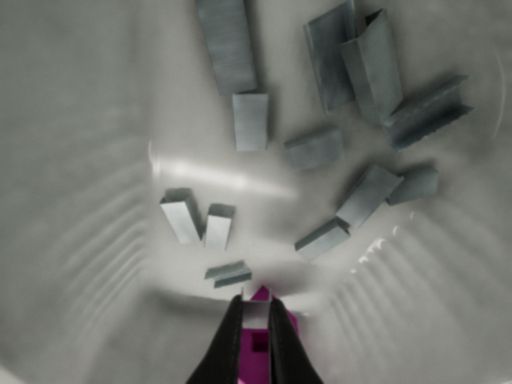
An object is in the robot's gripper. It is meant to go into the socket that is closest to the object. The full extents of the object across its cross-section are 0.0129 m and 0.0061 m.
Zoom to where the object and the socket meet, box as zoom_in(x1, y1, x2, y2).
zoom_in(200, 280, 300, 380)
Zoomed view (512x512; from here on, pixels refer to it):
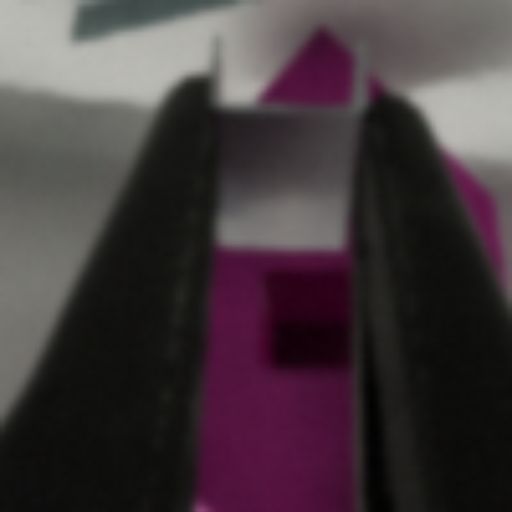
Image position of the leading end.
(283, 213)
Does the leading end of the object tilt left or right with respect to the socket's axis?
Left
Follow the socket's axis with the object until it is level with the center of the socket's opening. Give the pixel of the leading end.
(302, 319)
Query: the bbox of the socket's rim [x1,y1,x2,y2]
[258, 267, 402, 368]
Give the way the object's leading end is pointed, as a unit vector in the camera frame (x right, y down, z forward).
[-0.02, 0.81, 0.59]
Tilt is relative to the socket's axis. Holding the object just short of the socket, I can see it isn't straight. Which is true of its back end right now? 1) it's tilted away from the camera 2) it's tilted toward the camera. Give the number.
2
